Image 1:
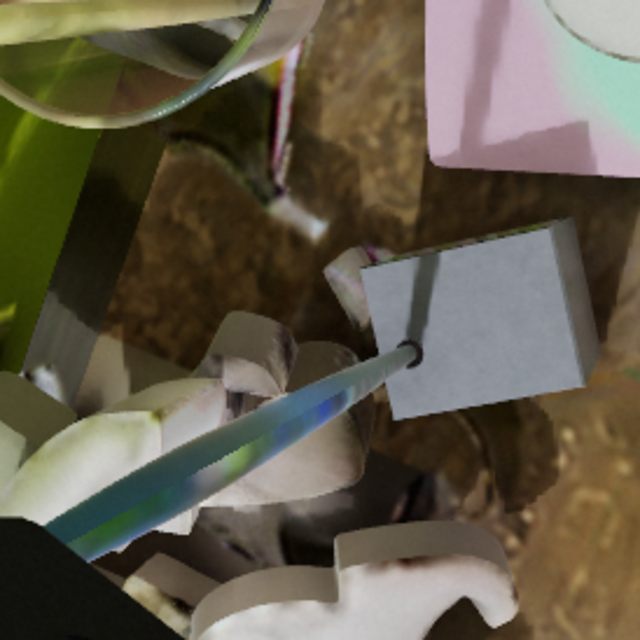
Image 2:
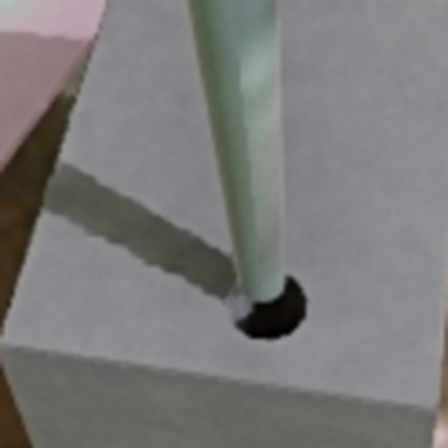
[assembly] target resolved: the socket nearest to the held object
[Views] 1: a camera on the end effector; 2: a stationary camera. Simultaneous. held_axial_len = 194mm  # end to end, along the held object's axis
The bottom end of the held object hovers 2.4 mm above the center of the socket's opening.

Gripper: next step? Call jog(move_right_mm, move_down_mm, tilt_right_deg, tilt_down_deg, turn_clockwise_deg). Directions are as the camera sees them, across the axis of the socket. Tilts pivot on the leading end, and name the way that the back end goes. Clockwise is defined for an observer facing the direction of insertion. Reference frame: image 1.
jog(-0.4, 0.5, 0, 1, 0)
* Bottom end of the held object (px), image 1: x=408, y=353
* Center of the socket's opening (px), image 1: x=409, y=353
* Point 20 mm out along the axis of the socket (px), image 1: x=386, y=369
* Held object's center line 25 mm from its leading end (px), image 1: x=378, y=371
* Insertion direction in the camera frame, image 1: [0.28, -0.15, 0.95]
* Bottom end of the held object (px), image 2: x=261, y=281
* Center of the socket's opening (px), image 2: x=266, y=304
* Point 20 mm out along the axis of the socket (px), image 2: x=258, y=146
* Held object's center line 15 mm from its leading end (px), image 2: x=251, y=162
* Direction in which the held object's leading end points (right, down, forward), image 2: [0.09, 0.66, 0.75]
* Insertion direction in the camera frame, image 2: [0.07, 0.65, 0.75]
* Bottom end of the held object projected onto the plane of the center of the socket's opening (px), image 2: x=262, y=297
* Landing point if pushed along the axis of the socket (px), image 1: x=411, y=351
